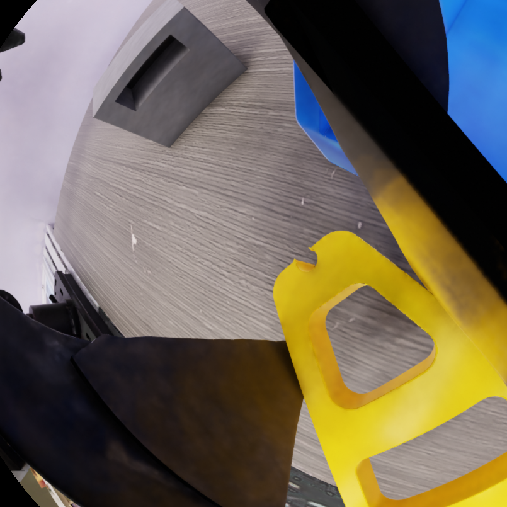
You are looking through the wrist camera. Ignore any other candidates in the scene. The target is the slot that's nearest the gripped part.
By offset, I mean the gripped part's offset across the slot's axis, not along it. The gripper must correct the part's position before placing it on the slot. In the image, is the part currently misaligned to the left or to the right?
To the right
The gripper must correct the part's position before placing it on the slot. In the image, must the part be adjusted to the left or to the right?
To the left
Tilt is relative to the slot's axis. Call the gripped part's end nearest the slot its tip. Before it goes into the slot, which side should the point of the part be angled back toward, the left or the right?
It should be angled back toward the left.
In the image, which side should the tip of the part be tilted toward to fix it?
Left
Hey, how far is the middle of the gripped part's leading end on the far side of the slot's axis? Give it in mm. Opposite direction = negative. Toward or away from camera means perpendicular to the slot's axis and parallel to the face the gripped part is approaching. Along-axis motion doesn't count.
3.6
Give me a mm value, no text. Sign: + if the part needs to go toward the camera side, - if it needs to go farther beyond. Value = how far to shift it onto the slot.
3.6
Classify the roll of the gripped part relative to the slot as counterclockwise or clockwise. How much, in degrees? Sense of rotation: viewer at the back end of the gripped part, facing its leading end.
0.4 degrees counterclockwise
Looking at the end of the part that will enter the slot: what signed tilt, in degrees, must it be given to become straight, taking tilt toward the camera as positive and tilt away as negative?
10.0°
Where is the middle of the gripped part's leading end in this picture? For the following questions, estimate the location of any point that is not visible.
x=311, y=255
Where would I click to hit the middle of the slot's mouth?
x=150, y=74
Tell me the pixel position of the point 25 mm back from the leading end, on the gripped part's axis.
x=349, y=315
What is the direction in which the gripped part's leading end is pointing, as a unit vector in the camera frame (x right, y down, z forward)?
[-0.51, -0.78, 0.37]
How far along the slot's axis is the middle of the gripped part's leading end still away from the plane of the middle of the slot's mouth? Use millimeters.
156.1 mm
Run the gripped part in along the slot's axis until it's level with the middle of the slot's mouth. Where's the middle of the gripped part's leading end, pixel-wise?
x=185, y=60
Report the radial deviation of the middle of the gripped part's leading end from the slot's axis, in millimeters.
24.6
